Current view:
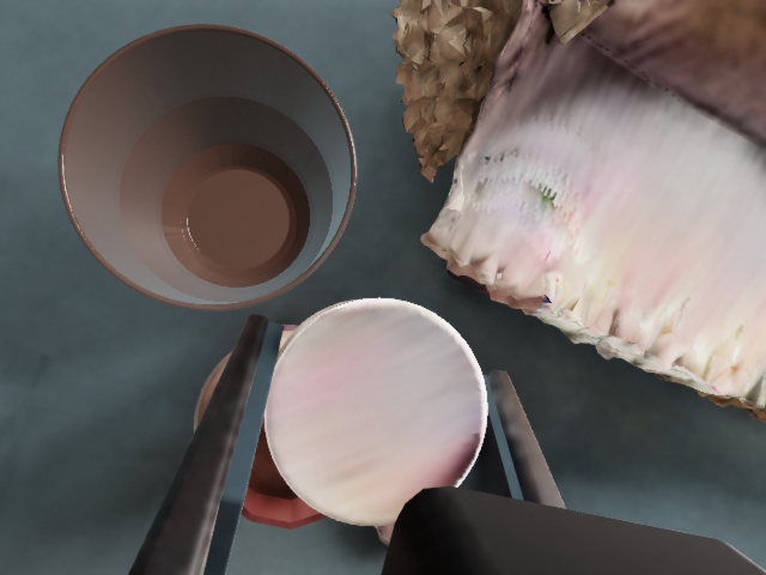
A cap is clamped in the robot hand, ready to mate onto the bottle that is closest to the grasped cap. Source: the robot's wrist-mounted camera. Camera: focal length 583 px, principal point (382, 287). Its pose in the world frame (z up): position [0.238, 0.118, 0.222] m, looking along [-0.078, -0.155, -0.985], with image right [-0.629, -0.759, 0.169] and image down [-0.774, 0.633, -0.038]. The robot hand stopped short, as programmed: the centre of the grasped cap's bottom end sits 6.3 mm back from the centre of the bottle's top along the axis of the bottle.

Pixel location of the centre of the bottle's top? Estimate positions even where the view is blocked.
(291, 446)
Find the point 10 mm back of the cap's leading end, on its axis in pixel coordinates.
(372, 404)
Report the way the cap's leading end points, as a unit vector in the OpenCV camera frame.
[-0.17, 0.03, 0.98]
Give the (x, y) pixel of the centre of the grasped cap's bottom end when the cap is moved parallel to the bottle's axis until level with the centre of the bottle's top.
(361, 391)
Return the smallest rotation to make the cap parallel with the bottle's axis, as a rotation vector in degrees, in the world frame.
[0, 1, 0]
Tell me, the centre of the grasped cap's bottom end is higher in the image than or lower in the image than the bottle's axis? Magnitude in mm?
11.3 mm higher
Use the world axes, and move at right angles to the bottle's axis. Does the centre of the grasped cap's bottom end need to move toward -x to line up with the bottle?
no
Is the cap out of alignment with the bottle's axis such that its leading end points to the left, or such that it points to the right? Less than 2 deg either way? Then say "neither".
neither
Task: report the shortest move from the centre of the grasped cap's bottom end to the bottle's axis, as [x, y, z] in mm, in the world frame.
[1.0, 18.9, 0.0]
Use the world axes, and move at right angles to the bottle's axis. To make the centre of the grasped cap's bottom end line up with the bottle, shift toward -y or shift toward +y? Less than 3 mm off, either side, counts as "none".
+y
